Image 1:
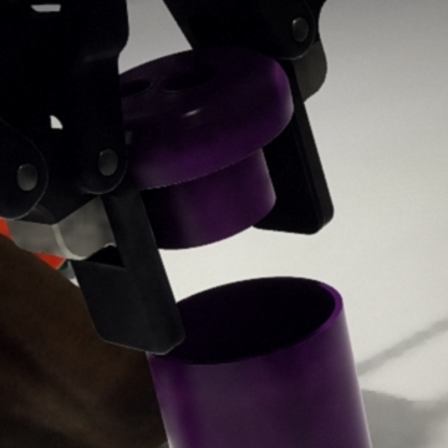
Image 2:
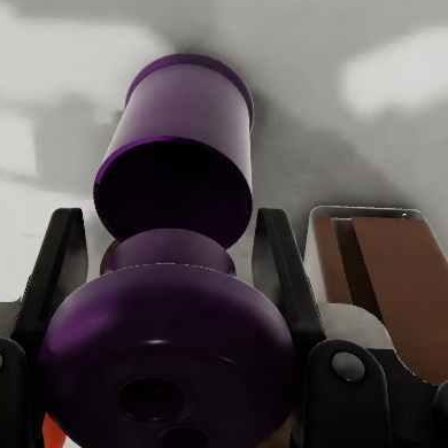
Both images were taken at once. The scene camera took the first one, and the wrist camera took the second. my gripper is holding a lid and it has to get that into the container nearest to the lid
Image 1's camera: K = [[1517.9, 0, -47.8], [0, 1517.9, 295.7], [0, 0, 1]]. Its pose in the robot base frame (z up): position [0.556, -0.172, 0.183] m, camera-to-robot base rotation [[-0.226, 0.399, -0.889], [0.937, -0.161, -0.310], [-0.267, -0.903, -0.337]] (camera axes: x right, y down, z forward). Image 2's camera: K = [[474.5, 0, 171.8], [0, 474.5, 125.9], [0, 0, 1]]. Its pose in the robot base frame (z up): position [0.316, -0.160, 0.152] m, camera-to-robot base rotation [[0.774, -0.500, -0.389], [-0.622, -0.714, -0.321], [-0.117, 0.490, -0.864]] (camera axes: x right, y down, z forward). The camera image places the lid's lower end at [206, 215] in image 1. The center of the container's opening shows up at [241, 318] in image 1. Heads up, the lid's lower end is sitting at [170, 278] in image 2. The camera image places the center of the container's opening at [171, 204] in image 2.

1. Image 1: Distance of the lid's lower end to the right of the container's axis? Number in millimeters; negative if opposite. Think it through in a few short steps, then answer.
Leading end at [206, 215], container at [241, 318]
Gap along the axis ≈ 25.0 mm
Pushed straight in, it lands at [230, 323]
Its miss has a component of 11.1 px to the left
Scale that way ≈ 4.78 px/mm
Offset = 11.1 / 4.78 = 2.3 mm
Answer: -2.3
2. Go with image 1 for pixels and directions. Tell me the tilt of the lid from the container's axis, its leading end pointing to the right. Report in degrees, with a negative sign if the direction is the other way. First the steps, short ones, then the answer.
Leading end at [206, 215]
30 mm back along its center line: [165, 82]
If it were straight, that would be at [174, 76]
The difference has a component of 10.4 px to the left
At about 5.08 px/mm, that's 10.4 / 5.08 = 2.0 mm
Its tail end leans asin(2.0 / 30) = 4° that way, so its leading end points to the right
Answer: 4
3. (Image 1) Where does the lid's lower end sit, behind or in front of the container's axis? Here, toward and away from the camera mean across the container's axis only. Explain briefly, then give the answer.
Image 1: leading end at [206, 215], container at [241, 318]
Image 2: leading end at [170, 278], container at [171, 204]
Let g be the gap along the axis, d the offset away from image 1's camera, and s the offset to the right in image 1
s ≈ -2.3 mm
In image 1 it looks 22.4 mm out along the axis: 0.92 g + 0.39 d = 22.4
In image 2 it looks 2.8 mm across the axis (right is positive): -0.56 d - 0.83 s = 2.8
Solving: g = 25.0 mm, d = -1.6 mm
Answer: In front
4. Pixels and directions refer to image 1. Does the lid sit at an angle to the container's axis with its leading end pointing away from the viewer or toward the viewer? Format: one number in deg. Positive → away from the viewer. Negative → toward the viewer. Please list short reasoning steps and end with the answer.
Leading end at [206, 215]
30 mm back along its center line: [165, 82]
If it were straight, that would be at [174, 76]
The difference has a component of 2.7 px toward the viewer
At about 1.22 px/mm, that's 2.7 / 1.22 = 2.2 mm
Its tail end leans asin(2.2 / 30) = 4° that way, so its leading end points away from the viewer
Answer: 4
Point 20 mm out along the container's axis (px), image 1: [221, 232]
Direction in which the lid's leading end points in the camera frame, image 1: [0.34, 0.86, 0.39]
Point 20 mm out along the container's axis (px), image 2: [160, 259]
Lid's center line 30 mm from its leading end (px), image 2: [166, 418]
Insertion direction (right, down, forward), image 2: [0.12, -0.49, 0.86]
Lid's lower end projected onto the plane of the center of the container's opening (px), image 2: [181, 206]
